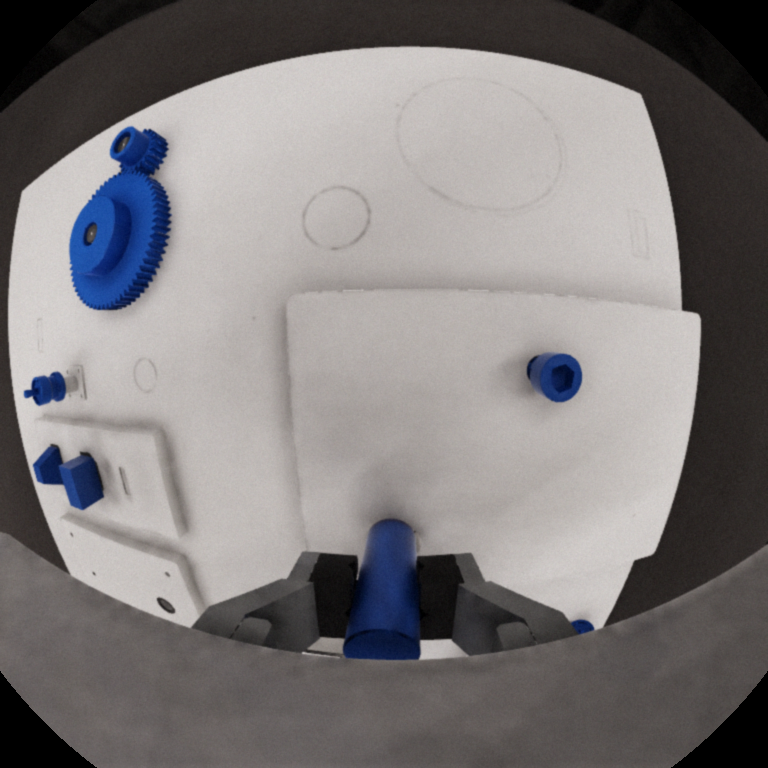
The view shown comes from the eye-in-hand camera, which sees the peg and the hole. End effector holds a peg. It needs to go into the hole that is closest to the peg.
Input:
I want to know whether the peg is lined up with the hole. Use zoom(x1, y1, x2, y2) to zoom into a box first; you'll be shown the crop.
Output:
zoom(290, 480, 510, 700)
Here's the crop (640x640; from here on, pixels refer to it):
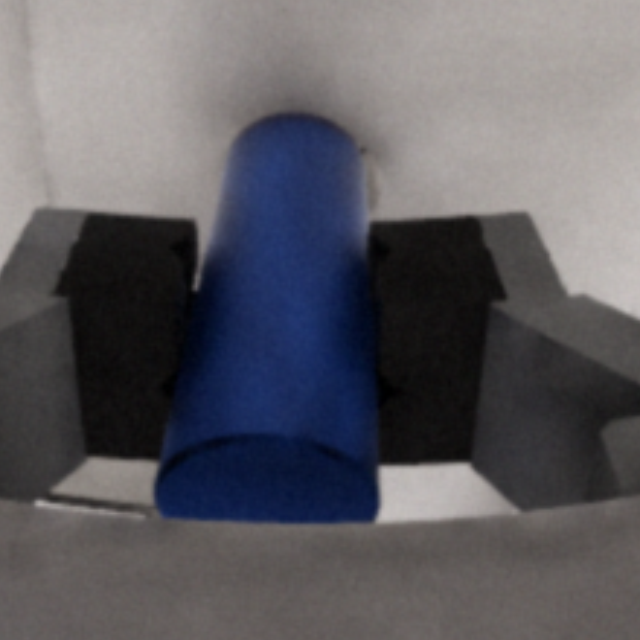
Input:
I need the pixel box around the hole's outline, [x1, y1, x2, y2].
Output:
[236, 128, 380, 239]
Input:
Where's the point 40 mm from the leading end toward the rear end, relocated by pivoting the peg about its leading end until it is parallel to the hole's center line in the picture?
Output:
[275, 442]
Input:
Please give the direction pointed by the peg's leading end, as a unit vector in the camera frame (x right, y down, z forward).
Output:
[0.06, -0.07, 1.00]
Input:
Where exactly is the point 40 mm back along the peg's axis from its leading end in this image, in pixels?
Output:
[276, 414]
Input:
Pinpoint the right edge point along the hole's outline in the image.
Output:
[380, 188]
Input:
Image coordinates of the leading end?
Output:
[294, 170]
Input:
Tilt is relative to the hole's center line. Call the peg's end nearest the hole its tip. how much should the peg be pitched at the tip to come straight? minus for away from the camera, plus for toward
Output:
+5.2°
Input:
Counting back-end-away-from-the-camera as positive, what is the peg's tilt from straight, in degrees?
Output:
-5.2 degrees
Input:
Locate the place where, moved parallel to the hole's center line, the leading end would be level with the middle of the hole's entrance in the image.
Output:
[295, 163]
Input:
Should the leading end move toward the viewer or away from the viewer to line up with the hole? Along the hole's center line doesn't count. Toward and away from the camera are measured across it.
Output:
Away
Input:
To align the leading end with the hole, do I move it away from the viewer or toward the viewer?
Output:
Away
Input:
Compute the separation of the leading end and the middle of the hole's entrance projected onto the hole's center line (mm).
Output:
2 mm
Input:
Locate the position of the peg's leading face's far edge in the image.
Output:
[291, 227]
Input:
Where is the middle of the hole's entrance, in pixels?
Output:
[308, 186]
